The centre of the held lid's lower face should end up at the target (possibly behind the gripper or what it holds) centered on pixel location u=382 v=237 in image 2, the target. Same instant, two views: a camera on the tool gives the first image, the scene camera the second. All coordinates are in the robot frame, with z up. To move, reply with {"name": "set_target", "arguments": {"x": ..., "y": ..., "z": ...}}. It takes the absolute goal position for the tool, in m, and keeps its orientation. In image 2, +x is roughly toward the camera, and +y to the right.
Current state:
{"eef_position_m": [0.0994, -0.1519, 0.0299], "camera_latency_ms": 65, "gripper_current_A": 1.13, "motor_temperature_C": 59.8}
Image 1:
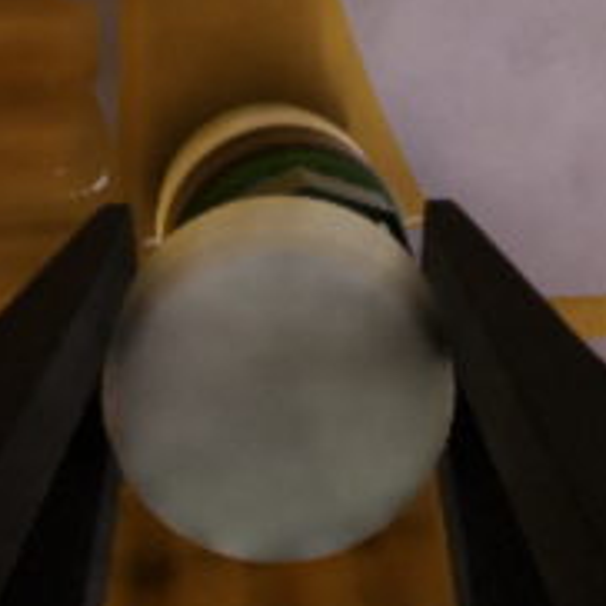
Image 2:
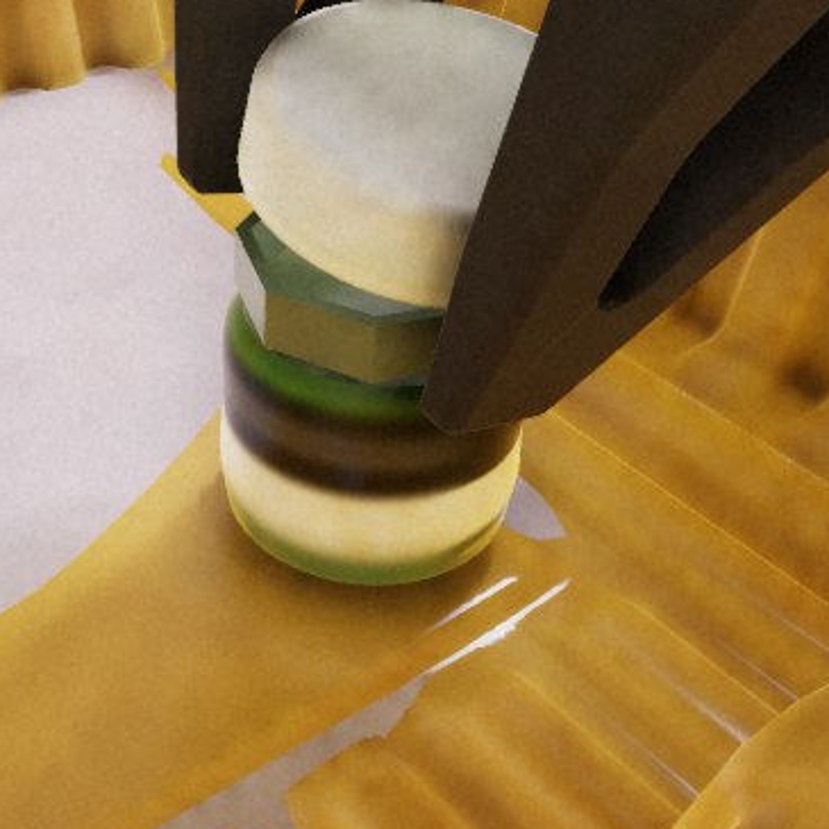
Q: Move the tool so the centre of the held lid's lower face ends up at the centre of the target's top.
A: {"name": "set_target", "arguments": {"x": 0.0960, "y": -0.1551, "z": 0.0220}}
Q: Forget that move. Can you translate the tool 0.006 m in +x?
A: {"name": "set_target", "arguments": {"x": 0.1054, "y": -0.1519, "z": 0.0299}}
